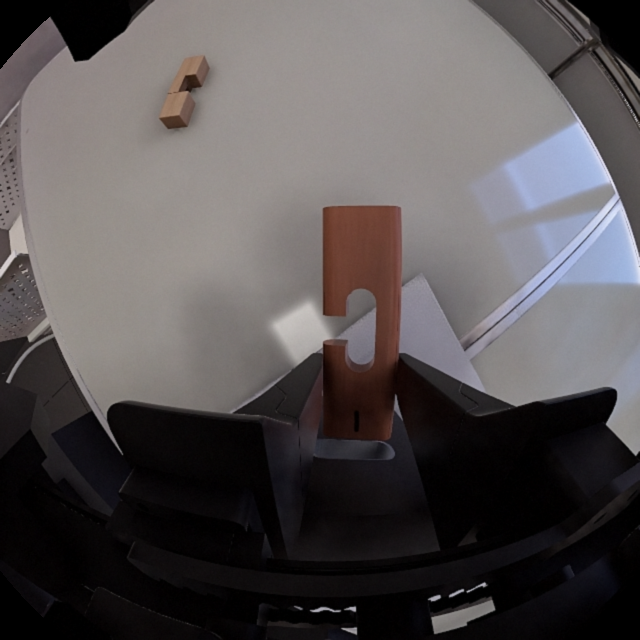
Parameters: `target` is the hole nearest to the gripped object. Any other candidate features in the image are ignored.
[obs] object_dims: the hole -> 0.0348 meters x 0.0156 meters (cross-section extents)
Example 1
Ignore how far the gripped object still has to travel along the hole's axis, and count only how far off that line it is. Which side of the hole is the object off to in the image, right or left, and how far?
Right, 1 mm
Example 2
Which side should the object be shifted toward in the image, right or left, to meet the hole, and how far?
Left, 1 mm
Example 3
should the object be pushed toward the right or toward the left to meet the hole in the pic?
toward the left
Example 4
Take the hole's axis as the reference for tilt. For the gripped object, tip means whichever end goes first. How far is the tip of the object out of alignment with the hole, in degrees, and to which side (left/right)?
5 degrees, right
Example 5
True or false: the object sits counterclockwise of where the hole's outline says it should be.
False.
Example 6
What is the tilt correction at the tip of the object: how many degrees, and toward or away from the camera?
6° toward the camera
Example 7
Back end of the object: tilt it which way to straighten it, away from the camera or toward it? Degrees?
Away from the camera, 6°
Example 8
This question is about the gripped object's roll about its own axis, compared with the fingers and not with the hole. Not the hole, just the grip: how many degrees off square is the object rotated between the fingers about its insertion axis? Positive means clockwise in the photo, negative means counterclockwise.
11°
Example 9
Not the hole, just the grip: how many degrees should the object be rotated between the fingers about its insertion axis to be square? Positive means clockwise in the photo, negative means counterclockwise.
-11°
